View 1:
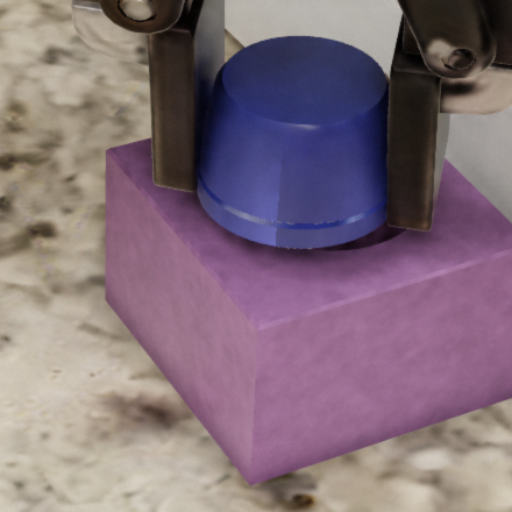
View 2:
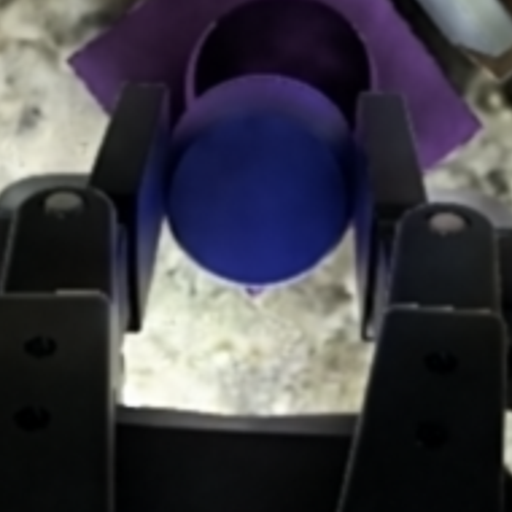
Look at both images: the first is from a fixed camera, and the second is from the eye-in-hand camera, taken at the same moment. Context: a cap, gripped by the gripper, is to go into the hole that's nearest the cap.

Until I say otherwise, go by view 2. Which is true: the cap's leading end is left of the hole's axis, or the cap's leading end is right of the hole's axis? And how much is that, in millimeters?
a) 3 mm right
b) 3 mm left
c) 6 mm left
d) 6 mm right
b
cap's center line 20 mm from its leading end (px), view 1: [303, 87]
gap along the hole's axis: 8 mm
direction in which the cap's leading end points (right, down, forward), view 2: [0.04, -0.06, 1.00]
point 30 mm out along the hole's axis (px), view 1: [335, 35]
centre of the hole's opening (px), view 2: [281, 89]
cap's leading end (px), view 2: [261, 169]

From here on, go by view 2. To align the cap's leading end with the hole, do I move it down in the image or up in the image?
up
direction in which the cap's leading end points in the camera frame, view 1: [-0.07, 0.79, 0.61]
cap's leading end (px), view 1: [297, 193]
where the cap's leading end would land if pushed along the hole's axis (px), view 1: [295, 232]
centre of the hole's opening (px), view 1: [324, 191]
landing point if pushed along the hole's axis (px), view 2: [263, 160]
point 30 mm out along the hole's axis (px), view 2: [279, 117]
